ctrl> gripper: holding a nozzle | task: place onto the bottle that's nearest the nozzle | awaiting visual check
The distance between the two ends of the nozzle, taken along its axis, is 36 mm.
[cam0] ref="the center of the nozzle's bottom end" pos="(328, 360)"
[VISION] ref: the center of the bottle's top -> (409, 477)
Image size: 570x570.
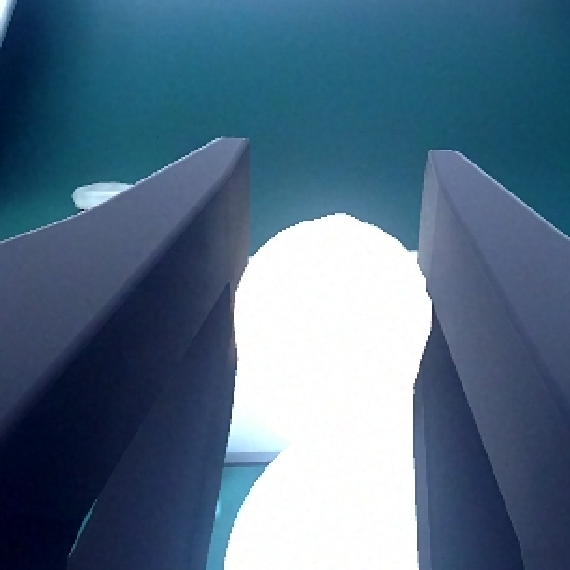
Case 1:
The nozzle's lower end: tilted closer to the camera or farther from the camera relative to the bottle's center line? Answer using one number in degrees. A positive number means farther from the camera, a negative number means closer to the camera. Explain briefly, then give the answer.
If it were straight, the nozzle would be seen about 30° from end-on
It's seen about 14° from end-on
Its upper end leans 30 - 14 = 16° closer to the camera, so its lower end points farther from the camera
Final answer: 16

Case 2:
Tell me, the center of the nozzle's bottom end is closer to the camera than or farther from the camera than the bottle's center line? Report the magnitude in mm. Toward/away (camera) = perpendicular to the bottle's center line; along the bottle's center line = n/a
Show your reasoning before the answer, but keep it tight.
Lower end at (328, 360), bottle at (409, 477)
Gap along the axis ≈ 18.6 mm
Pushed straight on, it lands at (338, 447)
Its miss has a component of 34.1 px farther from the camera
Scale that way ≈ 8.67 px/mm
Offset = 34.1 / 8.67 = 3.9 mm
Final answer: Farther, 3.9 mm

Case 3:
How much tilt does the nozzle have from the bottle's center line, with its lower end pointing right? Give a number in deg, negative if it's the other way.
-2

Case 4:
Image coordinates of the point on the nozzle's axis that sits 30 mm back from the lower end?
(326, 262)

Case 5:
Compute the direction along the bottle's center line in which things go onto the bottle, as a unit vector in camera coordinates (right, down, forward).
[0.04, 0.62, 0.78]

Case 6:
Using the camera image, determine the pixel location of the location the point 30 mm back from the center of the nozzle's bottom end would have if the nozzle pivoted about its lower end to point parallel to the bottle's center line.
(306, 161)

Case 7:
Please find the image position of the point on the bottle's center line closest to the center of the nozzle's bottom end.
(408, 391)

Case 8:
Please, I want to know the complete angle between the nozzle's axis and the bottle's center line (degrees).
17°
